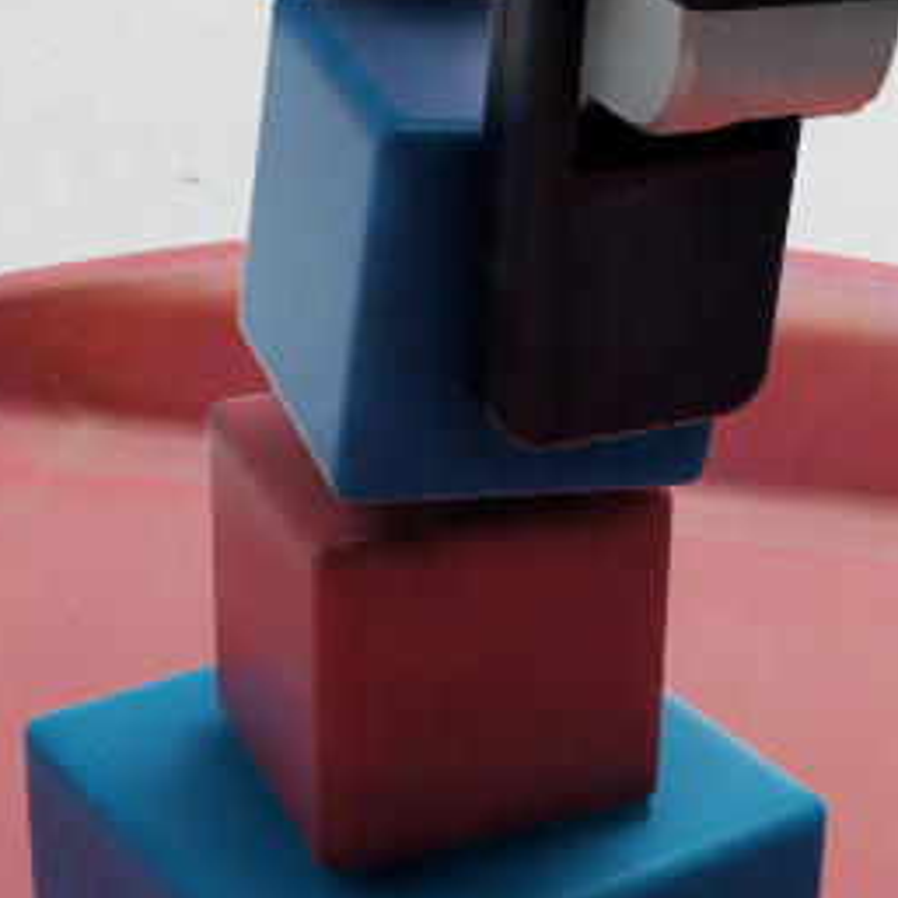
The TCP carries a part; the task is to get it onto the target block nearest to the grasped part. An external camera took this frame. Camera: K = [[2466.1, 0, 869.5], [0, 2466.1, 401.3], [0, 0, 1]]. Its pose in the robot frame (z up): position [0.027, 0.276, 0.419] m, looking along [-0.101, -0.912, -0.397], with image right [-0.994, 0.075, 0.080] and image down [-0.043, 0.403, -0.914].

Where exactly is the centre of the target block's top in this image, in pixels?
(436, 441)
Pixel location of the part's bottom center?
(464, 408)
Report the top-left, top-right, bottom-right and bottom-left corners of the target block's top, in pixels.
(203, 396), (533, 351), (680, 487), (319, 549)
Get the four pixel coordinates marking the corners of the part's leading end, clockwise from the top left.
(231, 328), (571, 322), (707, 491), (335, 512)
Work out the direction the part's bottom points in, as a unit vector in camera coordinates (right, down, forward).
[-0.21, 0.88, 0.42]
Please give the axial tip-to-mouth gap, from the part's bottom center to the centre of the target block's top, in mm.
5 mm
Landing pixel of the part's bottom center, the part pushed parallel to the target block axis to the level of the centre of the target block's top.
(463, 460)
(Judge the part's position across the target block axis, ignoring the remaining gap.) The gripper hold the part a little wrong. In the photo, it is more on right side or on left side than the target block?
Right side
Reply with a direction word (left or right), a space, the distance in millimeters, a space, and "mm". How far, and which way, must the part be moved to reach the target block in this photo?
left 2 mm
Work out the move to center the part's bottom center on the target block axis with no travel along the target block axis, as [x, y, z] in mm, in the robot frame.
[2.4, -3.5, 0.0]
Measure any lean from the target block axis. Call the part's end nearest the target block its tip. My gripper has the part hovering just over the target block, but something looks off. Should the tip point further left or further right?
Further right.
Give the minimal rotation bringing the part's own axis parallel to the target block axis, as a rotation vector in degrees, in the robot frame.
[3, 7, 0]
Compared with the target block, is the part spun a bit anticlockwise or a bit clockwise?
clockwise
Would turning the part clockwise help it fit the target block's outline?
No.
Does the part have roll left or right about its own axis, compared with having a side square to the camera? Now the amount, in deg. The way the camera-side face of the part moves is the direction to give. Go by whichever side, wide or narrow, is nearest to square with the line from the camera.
Right, 23 degrees
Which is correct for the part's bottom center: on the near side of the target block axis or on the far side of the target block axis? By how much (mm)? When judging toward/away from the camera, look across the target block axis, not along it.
Near side, 4 mm
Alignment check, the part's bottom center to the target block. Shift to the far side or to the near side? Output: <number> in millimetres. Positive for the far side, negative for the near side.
4
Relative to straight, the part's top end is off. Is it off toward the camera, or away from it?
toward
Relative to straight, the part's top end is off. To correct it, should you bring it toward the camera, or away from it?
away
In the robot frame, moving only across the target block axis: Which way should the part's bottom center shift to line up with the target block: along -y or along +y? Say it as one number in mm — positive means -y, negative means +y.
3
